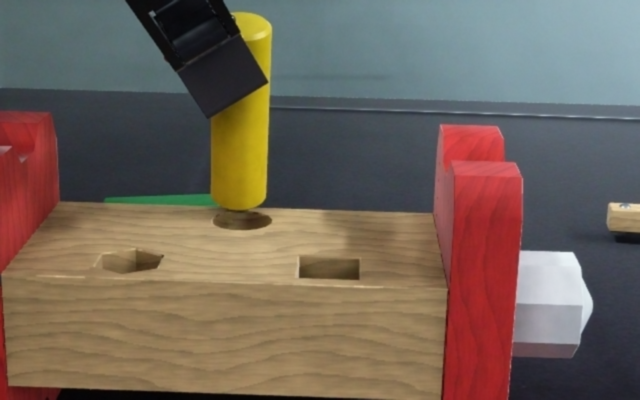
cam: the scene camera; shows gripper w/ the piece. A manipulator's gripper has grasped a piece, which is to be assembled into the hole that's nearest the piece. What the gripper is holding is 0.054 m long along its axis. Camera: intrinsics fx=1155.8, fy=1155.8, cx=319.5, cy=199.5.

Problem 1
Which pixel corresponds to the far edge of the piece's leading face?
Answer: [238, 181]
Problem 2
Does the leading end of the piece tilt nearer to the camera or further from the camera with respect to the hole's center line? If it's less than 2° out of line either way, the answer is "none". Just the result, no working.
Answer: further
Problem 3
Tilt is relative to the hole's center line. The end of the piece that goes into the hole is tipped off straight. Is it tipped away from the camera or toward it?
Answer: away
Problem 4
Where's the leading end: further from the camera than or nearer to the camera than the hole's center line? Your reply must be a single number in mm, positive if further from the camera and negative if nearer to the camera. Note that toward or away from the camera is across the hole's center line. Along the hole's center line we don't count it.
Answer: 8.6
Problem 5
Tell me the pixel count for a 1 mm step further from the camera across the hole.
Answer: 1.2
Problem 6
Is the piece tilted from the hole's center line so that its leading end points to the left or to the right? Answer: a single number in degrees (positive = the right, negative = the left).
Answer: -1
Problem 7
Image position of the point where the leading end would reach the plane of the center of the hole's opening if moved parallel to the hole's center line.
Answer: [238, 210]
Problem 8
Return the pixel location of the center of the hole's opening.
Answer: [241, 220]
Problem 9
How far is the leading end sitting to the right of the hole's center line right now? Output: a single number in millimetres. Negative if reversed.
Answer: -0.9
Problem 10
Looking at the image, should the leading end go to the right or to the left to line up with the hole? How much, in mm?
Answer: right, 0.9 mm
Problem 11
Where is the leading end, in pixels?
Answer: [238, 196]
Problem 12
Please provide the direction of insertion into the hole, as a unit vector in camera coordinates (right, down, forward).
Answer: [-0.02, 0.95, 0.30]
